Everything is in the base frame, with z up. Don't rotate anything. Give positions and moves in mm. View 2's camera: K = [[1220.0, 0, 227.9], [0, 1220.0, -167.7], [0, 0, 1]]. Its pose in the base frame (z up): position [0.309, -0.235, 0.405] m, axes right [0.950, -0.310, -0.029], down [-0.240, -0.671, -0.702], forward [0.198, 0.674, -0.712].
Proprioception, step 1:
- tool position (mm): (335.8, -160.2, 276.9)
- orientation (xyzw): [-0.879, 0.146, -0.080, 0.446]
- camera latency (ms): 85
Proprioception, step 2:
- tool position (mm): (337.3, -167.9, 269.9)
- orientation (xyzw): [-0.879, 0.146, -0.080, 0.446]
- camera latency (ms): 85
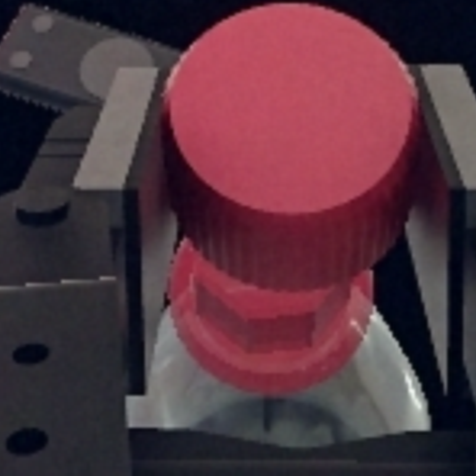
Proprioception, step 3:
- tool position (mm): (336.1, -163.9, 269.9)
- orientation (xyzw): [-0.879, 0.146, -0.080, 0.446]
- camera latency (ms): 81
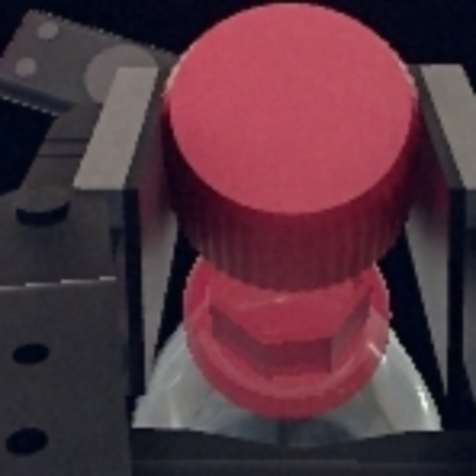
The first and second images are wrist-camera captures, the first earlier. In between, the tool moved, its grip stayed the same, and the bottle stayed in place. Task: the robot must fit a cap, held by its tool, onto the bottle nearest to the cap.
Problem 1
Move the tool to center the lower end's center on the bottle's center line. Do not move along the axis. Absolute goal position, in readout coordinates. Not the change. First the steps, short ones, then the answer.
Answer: Now at (336.1, -163.9, 269.9)
Move by (1.3, 4.4, 0.0)
x: 336.1 + 1.3 = 337.4
y: -163.9 + 4.4 = -159.5
z: 269.9 + 0.0 = 269.9
Answer: (337.4, -159.5, 269.9)

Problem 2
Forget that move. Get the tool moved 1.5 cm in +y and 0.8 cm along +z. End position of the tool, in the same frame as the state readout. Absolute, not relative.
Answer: (336.1, -148.9, 277.9)

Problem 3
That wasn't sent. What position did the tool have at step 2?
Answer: (337.3, -167.9, 269.9)

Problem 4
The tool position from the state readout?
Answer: (336.1, -163.9, 269.9)
